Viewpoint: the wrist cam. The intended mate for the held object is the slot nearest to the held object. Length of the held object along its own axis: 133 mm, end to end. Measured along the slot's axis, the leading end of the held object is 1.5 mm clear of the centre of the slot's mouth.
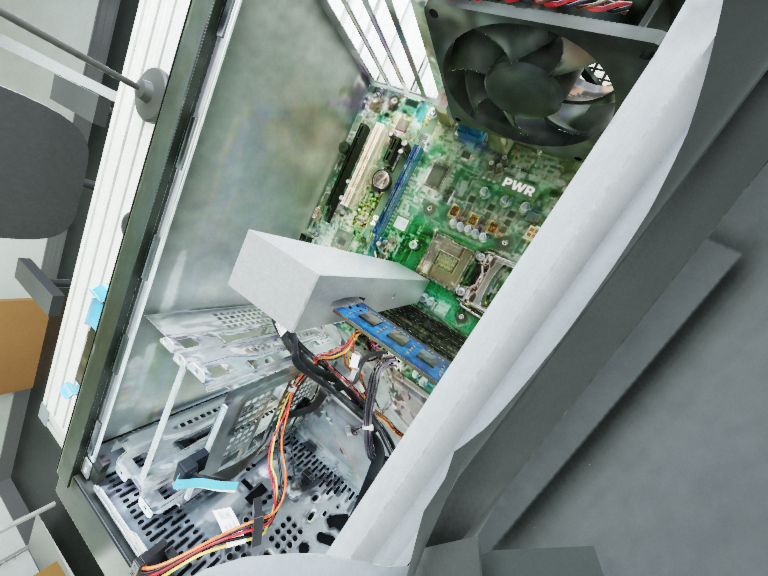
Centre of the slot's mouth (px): (349, 301)
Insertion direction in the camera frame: [-0.81, -0.49, 0.32]
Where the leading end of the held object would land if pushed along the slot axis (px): (347, 305)

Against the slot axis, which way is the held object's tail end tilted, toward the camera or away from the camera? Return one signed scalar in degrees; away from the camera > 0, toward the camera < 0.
3

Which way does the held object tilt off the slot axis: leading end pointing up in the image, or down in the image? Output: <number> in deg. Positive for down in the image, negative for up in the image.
-1

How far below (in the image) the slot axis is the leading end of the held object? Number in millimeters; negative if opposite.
2
